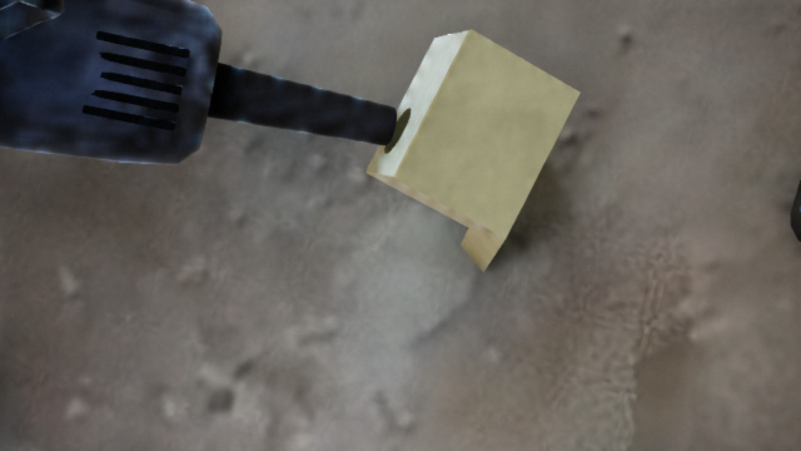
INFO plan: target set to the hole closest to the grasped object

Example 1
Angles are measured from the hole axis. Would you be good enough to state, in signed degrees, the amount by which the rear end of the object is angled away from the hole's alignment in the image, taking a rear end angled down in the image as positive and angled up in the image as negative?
+17°
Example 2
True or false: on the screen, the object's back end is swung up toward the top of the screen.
False
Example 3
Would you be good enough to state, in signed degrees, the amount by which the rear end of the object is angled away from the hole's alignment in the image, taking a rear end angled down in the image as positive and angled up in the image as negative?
+17°
